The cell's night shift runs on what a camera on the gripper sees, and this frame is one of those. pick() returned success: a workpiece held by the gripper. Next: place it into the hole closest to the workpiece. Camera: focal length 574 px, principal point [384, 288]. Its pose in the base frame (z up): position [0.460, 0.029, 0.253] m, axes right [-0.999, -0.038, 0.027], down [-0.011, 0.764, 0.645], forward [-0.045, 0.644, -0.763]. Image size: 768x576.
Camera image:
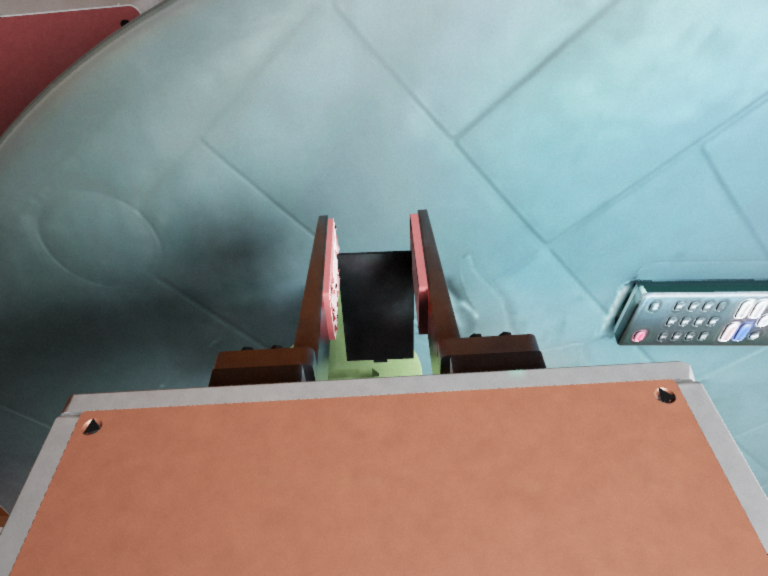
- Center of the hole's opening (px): [348, 373]
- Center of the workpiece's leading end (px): [380, 361]
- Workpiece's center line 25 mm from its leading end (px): [378, 317]
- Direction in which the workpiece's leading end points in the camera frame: [0.03, 0.79, 0.61]
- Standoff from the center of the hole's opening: 30 mm
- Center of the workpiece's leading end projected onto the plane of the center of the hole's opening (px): [382, 404]
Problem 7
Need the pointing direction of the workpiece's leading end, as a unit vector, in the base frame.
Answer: [-0.07, 1.00, 0.05]
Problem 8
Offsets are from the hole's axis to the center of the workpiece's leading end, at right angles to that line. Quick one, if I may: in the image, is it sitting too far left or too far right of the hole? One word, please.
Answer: right
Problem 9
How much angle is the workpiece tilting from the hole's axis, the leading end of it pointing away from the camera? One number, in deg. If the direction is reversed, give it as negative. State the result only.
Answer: -2.7
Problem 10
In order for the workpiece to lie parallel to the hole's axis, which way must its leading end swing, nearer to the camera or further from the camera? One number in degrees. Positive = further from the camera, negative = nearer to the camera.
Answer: 2.7
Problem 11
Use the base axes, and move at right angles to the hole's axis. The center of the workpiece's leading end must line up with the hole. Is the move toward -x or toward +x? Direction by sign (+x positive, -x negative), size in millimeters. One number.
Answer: 16
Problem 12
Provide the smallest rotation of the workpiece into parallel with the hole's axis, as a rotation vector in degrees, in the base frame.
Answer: [-3, 0, 0]
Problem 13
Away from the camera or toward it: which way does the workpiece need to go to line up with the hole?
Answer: away
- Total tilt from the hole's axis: 2.7 degrees
